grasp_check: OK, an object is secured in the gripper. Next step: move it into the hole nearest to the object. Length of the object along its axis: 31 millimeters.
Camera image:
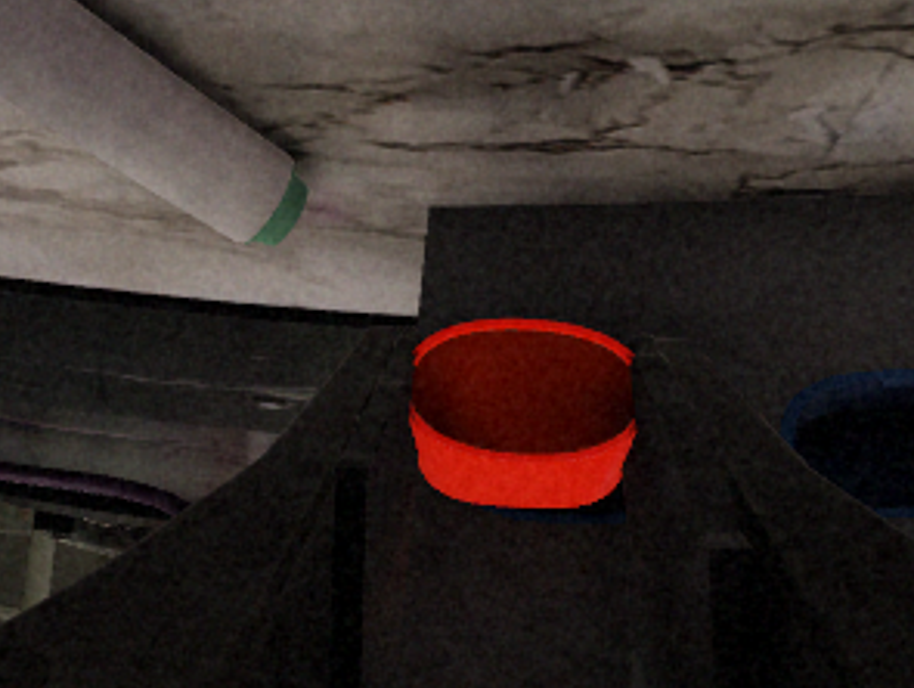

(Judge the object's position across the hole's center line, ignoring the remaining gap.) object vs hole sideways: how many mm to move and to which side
6 mm, right

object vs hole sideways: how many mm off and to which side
6 mm, left

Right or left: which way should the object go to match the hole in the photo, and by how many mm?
Right, 6 mm

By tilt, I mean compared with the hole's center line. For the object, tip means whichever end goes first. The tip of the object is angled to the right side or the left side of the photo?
It is angled to the left side.
